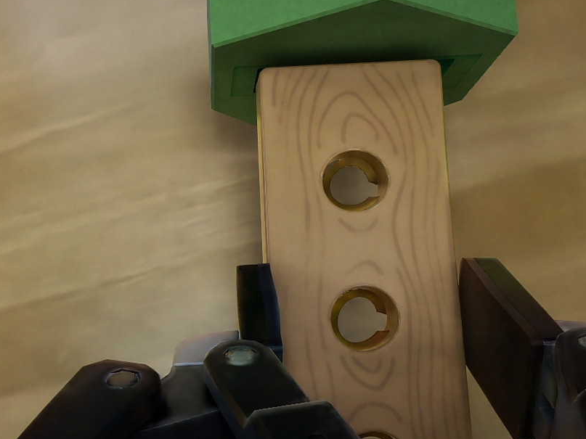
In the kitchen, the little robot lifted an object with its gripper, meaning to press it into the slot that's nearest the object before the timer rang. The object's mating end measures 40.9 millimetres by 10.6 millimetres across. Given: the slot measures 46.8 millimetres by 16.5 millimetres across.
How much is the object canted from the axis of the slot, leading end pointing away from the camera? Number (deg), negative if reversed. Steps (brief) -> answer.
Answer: If it were straight, the object would be seen about 67° from end-on
It's seen about 67° from end-on
Its tail end leans 67 - 67 = 0°
Answer: 0
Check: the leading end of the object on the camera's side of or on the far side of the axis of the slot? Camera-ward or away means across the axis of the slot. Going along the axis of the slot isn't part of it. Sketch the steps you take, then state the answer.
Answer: Leading end at (344, 66), slot at (350, 76)
Gap along the axis ≈ 2.1 mm
Pushed straight in, it lands at (344, 57)
Its miss has a component of 19.5 px towards the camera
Scale that way ≈ 1.67 px/mm
Offset = 19.5 / 1.67 = 11.7 mm
Answer: Camera's side
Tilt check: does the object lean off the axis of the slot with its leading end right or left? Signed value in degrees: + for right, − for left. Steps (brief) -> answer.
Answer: Leading end at (344, 66)
50 mm back along its center line: (359, 281)
If it were straight, that would be at (361, 281)
The difference has a component of 2.3 px left
At about 4.63 px/mm, that's 2.3 / 4.63 = 0.5 mm
Its tail end leans asin(0.5 / 50) = 1° that way, so its leading end points right
Answer: 1
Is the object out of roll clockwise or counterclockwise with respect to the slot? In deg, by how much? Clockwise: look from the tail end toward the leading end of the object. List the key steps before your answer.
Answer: Across its leading end, its midline runs from (257, 69) to (431, 63)
Matched to the slot, that would run from (257, 68) to (431, 63)
So it's rolled about 1° counterclockwise
Answer: 1 degree counterclockwise
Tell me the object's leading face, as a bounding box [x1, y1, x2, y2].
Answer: [256, 53, 433, 78]
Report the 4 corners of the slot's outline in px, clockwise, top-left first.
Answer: (257, 66), (455, 58), (436, 85), (253, 93)
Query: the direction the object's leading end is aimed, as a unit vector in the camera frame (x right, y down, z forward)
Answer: [-0.04, -0.99, 0.17]
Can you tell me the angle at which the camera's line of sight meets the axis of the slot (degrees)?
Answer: 68
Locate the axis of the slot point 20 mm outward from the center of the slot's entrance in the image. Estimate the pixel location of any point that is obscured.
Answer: (356, 155)
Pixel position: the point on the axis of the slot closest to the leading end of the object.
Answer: (351, 84)
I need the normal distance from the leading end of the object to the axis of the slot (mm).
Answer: 11.7
